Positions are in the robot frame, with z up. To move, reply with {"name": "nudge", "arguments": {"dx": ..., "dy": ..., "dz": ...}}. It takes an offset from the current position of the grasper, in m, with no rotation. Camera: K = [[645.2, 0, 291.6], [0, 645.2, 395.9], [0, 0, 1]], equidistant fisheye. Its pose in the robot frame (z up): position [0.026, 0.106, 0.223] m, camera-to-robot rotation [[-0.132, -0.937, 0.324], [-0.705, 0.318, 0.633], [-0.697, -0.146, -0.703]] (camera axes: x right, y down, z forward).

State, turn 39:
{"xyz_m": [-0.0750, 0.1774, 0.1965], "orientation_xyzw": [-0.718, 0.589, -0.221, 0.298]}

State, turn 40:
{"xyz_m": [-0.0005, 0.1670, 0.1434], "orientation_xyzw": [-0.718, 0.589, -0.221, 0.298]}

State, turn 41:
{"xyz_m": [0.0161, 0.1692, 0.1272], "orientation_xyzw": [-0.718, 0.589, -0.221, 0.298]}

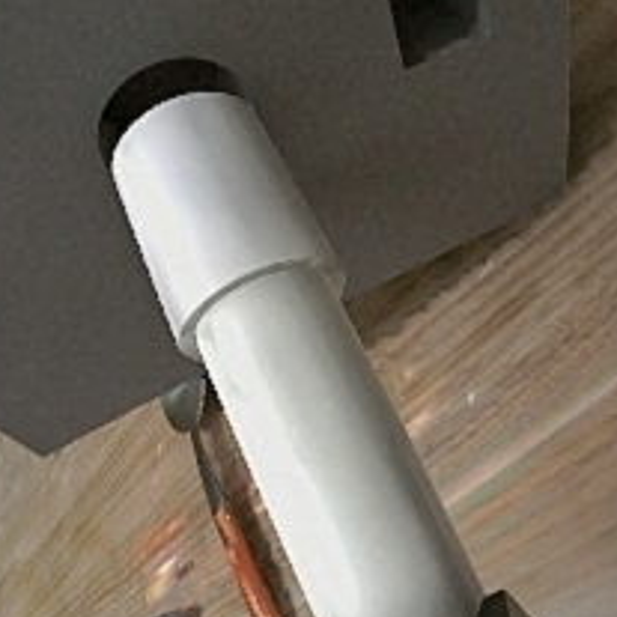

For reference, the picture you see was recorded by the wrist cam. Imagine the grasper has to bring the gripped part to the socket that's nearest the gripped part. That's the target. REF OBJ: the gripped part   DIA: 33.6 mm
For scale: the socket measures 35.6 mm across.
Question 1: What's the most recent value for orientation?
[-0.718, 0.589, -0.221, 0.298]

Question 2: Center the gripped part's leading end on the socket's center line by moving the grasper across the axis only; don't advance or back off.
{"name": "nudge", "arguments": {"dx": 0.0004, "dy": -0.0012, "dz": 0.0019}}

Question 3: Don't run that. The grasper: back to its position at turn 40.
{"name": "nudge", "arguments": {"dx": -0.0166, "dy": -0.0022, "dz": 0.0162}}
